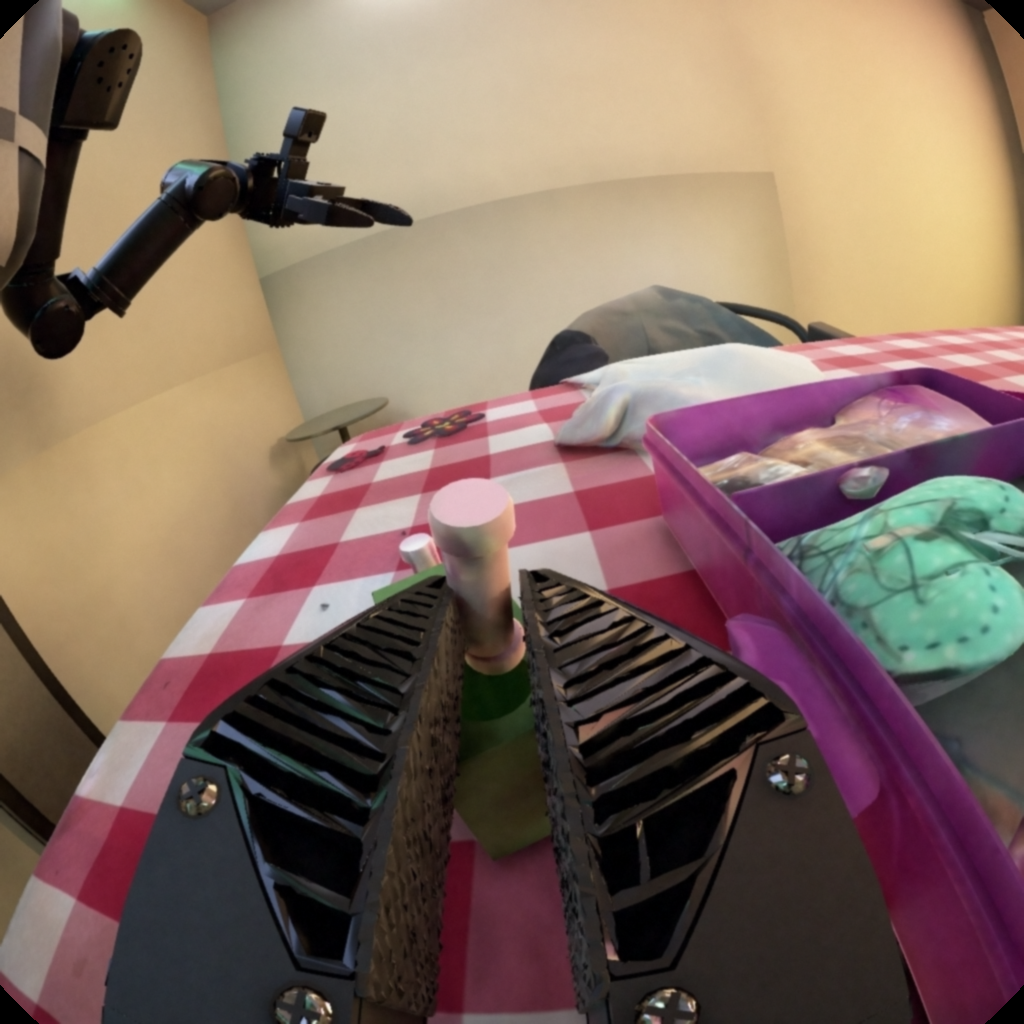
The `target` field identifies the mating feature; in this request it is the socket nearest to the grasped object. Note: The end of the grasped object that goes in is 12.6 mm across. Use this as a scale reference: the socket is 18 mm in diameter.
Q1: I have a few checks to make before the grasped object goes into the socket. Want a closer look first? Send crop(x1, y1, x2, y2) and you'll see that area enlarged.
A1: crop(290, 380, 690, 780)
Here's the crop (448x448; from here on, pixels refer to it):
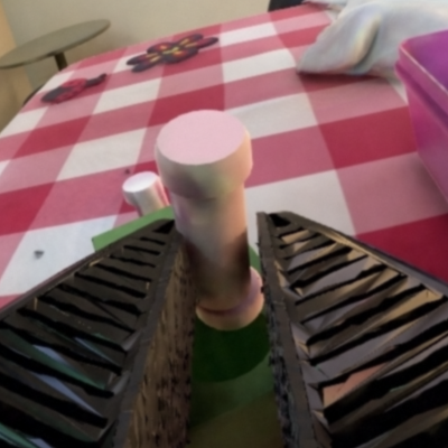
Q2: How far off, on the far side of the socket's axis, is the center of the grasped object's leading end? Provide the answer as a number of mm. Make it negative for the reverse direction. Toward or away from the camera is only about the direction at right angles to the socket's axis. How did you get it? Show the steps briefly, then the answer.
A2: Lower end at (229,304), socket at (222,342)
Gap along the axis ≈ 2.0 mm
Pushed straight in, it lands at (232,312)
Its miss has a component of 25.0 px further from the camera
Scale that way ≈ 3.82 px/mm
Offset = 25.0 / 3.82 = 6.5 mm
Answer: 6.5
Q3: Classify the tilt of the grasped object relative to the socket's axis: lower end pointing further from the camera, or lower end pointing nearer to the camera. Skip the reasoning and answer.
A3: further
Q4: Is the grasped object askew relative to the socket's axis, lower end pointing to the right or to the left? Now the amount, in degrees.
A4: 5° left
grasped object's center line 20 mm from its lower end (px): (218,233)
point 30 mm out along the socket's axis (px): (169,200)
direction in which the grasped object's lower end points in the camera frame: [0.06, 0.76, 0.64]
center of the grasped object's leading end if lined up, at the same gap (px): (219,334)
